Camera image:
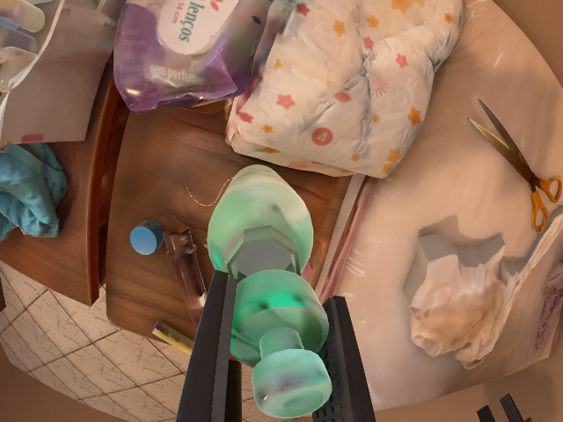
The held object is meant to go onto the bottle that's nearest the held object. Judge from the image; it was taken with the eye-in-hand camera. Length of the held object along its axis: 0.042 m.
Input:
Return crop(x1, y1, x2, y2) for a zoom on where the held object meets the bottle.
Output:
crop(130, 152, 400, 422)
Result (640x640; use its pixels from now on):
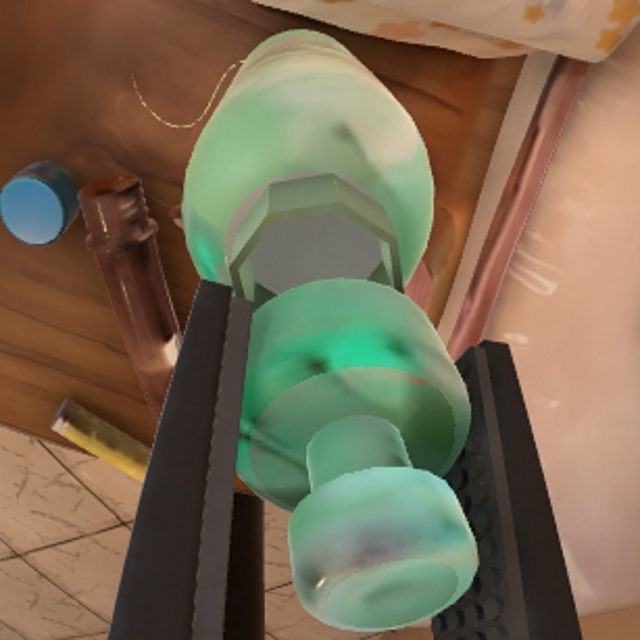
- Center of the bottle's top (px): [318, 284]

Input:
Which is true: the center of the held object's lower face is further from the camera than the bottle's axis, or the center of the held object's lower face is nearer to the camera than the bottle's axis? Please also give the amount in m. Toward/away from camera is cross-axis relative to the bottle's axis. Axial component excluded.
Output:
0.013 m further

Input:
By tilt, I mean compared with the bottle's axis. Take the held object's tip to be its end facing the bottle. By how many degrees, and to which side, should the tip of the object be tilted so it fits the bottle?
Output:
3.2° to the right

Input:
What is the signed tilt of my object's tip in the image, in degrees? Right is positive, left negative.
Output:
-3.2°
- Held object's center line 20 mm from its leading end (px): [356, 458]
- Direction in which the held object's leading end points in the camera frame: [-0.17, -0.24, 0.95]
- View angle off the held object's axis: 36.8°

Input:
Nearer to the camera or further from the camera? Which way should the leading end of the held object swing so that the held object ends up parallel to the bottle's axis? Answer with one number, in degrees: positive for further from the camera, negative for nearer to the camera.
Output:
0.4
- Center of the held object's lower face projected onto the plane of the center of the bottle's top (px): [332, 349]
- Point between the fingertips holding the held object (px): [342, 362]
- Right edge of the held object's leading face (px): [439, 352]
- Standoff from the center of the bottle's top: 0.006 m

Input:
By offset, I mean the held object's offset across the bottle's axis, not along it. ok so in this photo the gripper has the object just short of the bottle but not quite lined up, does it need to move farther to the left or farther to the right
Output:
farther to the left

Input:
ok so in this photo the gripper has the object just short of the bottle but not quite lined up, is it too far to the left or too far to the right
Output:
too far to the right
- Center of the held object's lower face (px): [335, 371]
